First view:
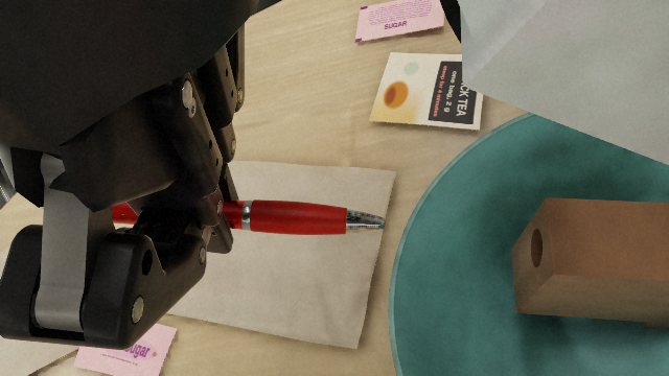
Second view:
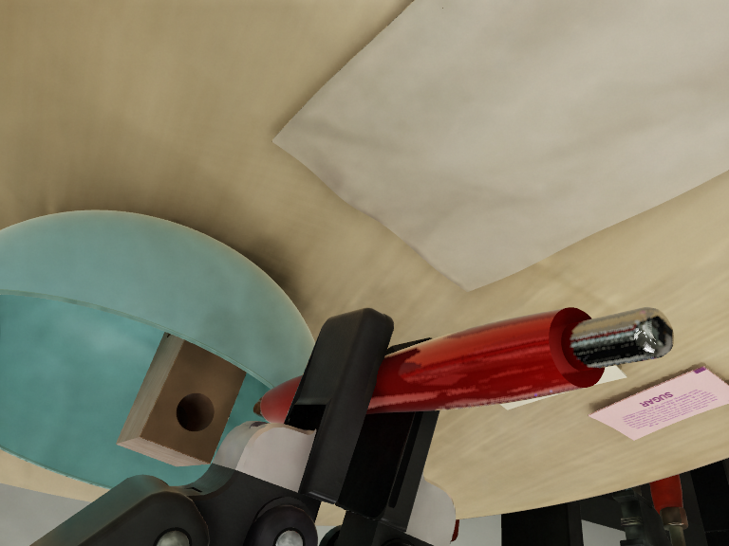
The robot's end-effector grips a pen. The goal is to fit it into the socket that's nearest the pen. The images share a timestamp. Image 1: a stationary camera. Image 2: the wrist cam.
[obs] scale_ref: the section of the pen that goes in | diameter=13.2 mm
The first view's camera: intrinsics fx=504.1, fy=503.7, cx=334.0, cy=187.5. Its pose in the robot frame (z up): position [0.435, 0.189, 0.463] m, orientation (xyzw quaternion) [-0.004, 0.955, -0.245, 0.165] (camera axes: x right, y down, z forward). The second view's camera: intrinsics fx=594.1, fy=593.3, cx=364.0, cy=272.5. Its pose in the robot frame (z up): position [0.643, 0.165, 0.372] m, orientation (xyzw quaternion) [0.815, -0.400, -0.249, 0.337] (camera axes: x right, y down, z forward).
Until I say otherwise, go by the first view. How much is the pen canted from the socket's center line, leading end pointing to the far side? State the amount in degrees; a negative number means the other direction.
2
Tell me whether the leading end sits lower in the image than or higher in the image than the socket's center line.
higher
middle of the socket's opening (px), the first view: (536, 247)
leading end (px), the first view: (385, 223)
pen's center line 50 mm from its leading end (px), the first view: (258, 215)
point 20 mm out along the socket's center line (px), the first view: (482, 244)
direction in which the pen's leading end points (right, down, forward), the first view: [1.00, 0.05, -0.07]
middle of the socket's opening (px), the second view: (195, 412)
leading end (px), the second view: (259, 409)
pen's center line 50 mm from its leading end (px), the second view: (330, 395)
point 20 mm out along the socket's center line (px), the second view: (210, 406)
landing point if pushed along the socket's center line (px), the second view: (206, 423)
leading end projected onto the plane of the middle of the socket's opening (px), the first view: (536, 231)
